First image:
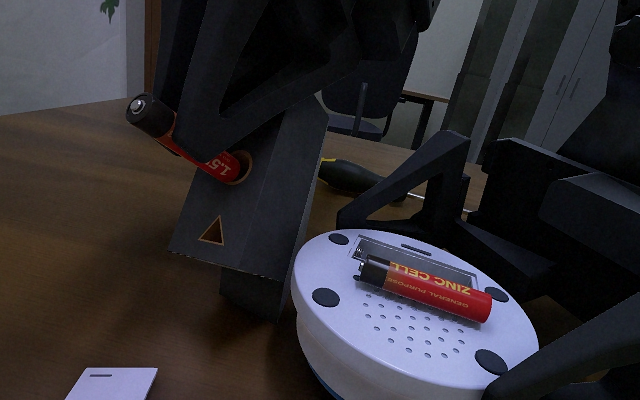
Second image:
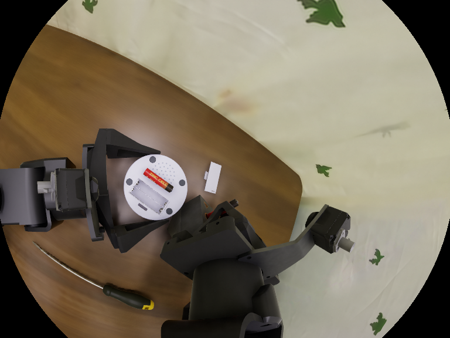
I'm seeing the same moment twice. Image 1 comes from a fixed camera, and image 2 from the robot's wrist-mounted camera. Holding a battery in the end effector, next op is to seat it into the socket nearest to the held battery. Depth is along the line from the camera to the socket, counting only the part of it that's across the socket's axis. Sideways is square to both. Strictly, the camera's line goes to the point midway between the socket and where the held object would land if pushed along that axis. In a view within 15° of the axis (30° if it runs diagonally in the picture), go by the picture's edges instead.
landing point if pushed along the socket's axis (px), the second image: (208, 217)
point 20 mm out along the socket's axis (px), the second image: (220, 210)
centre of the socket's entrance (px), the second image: (208, 217)

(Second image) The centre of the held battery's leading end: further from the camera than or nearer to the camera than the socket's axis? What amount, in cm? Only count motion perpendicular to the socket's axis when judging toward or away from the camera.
further, 0.28 cm

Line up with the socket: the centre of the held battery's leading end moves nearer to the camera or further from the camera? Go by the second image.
nearer
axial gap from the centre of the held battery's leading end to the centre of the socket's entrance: 0.04 cm
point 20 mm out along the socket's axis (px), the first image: (201, 142)
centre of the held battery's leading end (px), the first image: (229, 170)
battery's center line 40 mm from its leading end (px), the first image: (147, 113)
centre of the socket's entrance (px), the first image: (235, 167)
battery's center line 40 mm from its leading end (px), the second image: (234, 203)
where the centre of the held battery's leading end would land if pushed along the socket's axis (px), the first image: (230, 171)
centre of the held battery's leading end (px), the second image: (208, 217)
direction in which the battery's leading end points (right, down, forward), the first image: [0.37, 0.34, 0.86]

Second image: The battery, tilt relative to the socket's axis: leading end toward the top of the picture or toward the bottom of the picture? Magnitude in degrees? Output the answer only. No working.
0°
